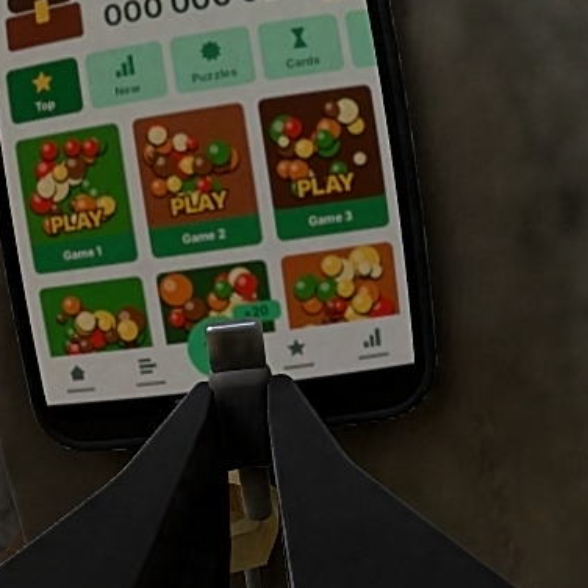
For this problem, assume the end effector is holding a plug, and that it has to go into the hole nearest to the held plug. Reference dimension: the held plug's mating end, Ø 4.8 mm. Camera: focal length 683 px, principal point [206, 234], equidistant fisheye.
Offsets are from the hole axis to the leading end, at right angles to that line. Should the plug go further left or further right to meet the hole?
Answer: left
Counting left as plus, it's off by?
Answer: -5 mm
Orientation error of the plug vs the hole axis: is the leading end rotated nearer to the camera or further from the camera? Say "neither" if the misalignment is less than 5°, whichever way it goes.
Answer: Nearer
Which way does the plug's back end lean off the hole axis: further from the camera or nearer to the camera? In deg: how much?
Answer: 14° further
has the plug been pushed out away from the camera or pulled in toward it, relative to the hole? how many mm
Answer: pulled in toward the camera, 5 mm
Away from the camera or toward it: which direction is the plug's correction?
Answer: Away from the camera.
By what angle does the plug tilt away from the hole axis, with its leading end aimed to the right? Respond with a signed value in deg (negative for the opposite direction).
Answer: -5
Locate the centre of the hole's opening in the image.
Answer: [227, 503]
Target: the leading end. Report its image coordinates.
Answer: [258, 511]
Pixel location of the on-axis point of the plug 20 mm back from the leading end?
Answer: [246, 419]
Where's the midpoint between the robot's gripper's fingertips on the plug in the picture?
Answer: [246, 409]
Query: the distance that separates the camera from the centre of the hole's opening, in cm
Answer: 12.1 cm
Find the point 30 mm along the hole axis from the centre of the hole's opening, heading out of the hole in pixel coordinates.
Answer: [193, 396]
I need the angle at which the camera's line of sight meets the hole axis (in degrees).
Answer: 32
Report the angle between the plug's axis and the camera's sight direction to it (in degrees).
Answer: 45
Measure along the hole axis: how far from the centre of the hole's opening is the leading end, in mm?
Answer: 2 mm
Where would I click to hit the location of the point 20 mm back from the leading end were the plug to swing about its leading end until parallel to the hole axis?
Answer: [241, 444]
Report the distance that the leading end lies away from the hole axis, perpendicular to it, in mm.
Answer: 7
